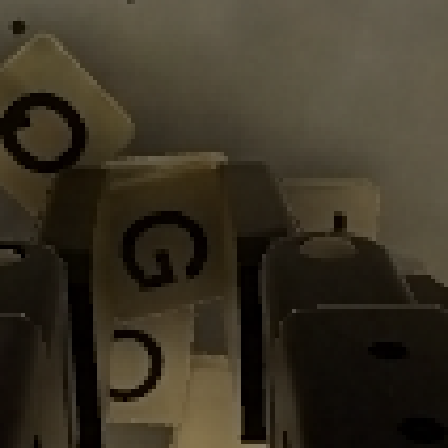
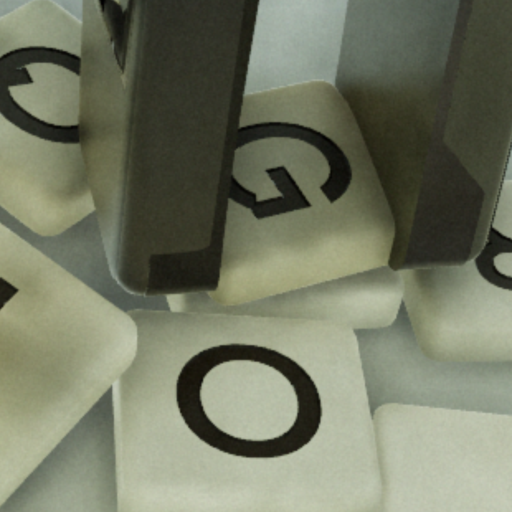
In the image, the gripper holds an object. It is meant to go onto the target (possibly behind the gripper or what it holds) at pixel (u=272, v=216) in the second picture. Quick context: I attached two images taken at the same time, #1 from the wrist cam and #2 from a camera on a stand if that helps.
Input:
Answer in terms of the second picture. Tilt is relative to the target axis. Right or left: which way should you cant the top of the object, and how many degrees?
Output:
Right, 3 degrees

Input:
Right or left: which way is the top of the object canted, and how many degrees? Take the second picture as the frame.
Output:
Left, 3 degrees

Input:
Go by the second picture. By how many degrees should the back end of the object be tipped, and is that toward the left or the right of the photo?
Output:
3°, toward the right.

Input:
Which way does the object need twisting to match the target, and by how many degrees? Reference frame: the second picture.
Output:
Clockwise, 12°

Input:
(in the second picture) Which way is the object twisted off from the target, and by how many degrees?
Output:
Counterclockwise, 12°

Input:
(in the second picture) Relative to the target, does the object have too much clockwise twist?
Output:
No.

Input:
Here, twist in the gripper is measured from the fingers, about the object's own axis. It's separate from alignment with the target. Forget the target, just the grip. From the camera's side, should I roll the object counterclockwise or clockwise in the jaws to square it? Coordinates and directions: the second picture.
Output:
clockwise

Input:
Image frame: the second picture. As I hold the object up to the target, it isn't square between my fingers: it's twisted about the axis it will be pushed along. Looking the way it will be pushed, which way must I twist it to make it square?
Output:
Clockwise

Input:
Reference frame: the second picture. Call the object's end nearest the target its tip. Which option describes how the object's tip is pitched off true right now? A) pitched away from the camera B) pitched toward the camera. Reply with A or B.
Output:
A

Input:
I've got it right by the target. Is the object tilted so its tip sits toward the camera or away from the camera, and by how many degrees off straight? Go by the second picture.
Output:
Tip away from the camera, 3°
